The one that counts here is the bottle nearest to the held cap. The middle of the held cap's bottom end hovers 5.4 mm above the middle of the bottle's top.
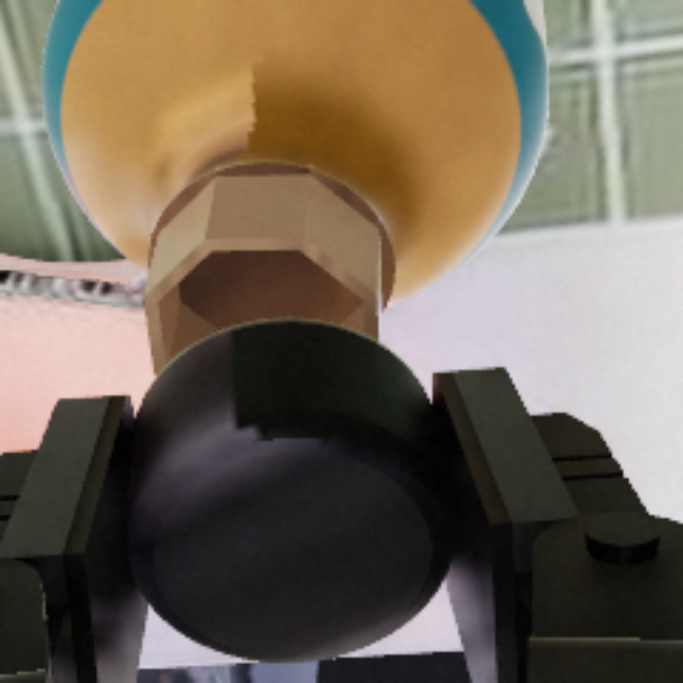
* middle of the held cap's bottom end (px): (283, 431)
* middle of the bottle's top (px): (261, 335)
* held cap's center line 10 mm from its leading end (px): (288, 500)
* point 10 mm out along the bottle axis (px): (252, 400)
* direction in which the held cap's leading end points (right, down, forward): [-0.03, -0.52, 0.85]
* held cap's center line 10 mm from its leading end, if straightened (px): (276, 502)
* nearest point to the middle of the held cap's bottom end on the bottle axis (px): (256, 369)
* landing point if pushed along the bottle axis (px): (287, 396)
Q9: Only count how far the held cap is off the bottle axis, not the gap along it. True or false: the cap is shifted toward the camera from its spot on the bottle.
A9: False
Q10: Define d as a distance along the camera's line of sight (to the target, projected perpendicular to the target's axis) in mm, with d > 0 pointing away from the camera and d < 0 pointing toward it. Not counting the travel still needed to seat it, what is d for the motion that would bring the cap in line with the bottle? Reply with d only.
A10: -7.3
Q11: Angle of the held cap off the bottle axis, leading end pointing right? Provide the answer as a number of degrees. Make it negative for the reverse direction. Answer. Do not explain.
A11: -6
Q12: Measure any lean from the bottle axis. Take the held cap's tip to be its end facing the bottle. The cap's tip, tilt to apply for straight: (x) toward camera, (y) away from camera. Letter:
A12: x
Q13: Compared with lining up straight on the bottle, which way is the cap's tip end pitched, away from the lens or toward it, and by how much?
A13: Away from the lens, 2°
